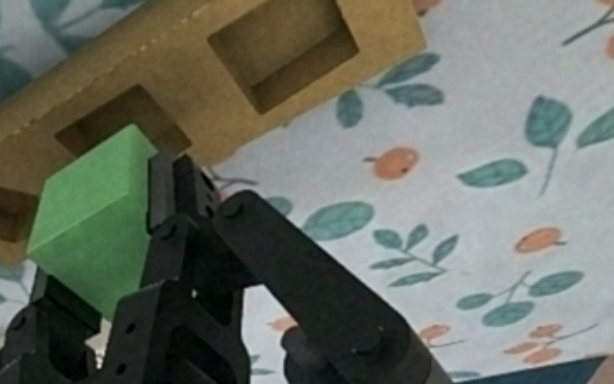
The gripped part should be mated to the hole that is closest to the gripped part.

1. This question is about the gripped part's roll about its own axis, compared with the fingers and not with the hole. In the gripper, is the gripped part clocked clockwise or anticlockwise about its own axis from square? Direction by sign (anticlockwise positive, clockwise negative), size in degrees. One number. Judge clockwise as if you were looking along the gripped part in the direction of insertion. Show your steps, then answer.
Across its leading end, its midline runs from (81, 216) to (168, 161)
Square in the fingers, that would run from (82, 217) to (167, 160)
So it's rolled about 2° clockwise
Answer: -2
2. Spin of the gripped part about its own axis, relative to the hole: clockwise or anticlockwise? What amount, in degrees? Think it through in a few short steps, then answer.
Across its leading end, its midline runs from (81, 216) to (168, 161)
Matched to the hole, that would run from (80, 215) to (169, 162)
So it's rolled about 2° anticlockwise
Answer: Anticlockwise, 2 degrees
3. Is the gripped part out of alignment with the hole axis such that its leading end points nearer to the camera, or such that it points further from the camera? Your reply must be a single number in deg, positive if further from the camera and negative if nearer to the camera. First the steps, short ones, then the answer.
If it were straight, the gripped part would be seen about 47° from end-on
It's seen about 35° from end-on
Its rear end leans 47 - 35 = 12° nearer to the camera, so its leading end points further from the camera
Answer: +12
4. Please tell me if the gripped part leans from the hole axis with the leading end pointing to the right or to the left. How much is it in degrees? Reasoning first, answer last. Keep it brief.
Leading end at (123, 190)
30 mm back along its center line: (118, 248)
If it were straight, that would be at (126, 262)
The difference has a component of 7.1 px to the left
At about 3.33 px/mm, that's 7.1 / 3.33 = 2.1 mm
Its rear end leans asin(2.1 / 30) = 4° that way, so its leading end points to the right
Answer: Right, 4 degrees
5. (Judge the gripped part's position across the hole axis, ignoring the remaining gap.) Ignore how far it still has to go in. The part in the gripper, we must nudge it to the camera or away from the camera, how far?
Away from the camera, 2.8 mm.
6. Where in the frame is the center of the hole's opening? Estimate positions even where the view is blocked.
(126, 143)
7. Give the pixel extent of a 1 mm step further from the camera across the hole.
2.0
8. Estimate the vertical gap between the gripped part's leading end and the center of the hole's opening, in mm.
26.4 mm
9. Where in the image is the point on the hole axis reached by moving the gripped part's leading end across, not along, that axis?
(129, 195)
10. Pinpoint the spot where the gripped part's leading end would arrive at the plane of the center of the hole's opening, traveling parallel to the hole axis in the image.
(120, 137)
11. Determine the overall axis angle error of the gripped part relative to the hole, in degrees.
12 degrees
